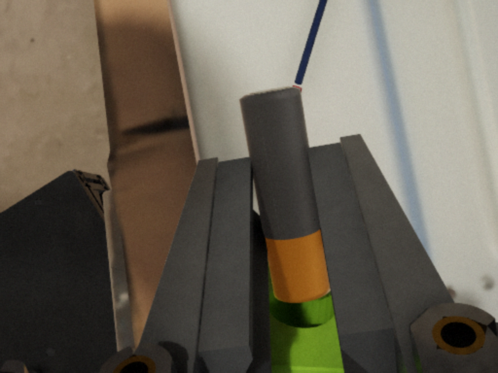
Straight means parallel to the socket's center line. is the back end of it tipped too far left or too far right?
left
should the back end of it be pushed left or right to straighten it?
right
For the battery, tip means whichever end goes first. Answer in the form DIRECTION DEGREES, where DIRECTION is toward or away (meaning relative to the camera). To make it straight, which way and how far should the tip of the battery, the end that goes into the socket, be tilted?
away 14
